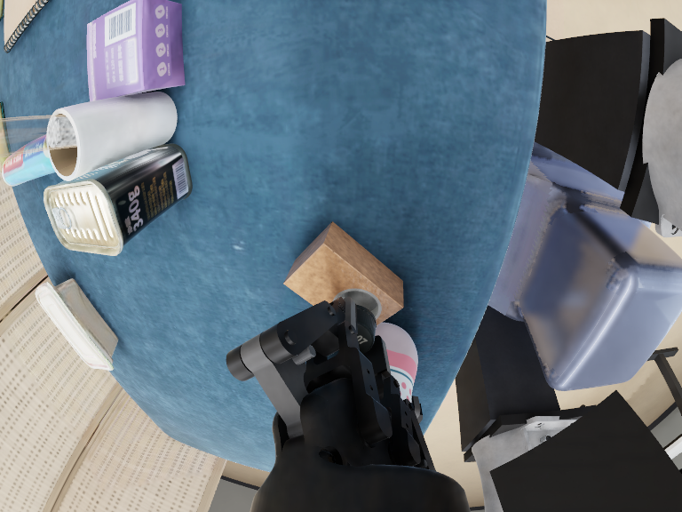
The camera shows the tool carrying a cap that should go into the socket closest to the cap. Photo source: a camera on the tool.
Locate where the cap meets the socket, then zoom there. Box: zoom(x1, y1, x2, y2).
zoom(300, 260, 400, 360)
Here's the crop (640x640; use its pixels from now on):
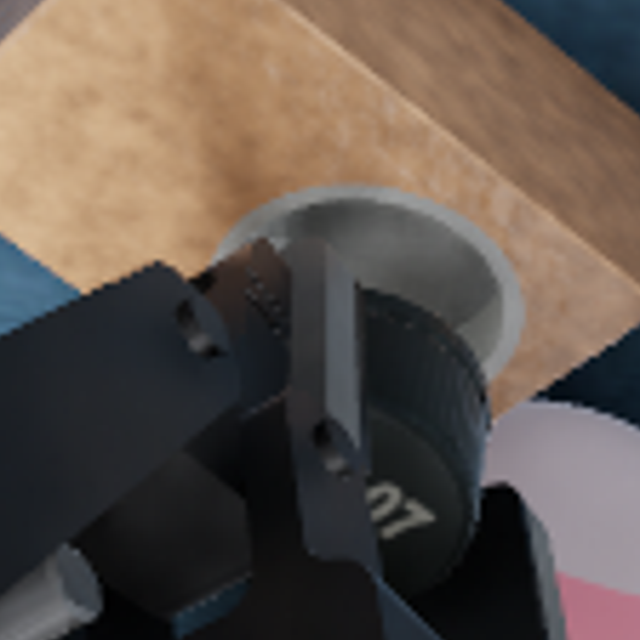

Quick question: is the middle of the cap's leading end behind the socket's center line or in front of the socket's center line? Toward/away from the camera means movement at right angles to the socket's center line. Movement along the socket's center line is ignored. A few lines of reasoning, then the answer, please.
Leading end at (348, 402), socket at (364, 307)
Gap along the axis ≈ 20.2 mm
Pushed straight in, it lands at (369, 280)
Its miss has a component of 27.0 px toward the viewer
Scale that way ≈ 6.2 px/mm
Offset = 27.0 / 6.2 = 4.4 mm
Answer: In front

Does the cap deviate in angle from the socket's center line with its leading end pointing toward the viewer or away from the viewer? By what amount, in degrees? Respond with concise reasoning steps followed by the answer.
If it were straight, the cap would be seen about 46° from end-on
It's seen about 37° from end-on
Its tail end leans 46 - 37 = 9° toward the viewer, so its leading end points away from the viewer
Answer: Away, 9 degrees
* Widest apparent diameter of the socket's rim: 280 px
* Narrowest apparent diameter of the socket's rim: 202 px
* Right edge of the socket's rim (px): (502, 329)
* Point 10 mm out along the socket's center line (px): (354, 365)
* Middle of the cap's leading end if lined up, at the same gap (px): (343, 429)
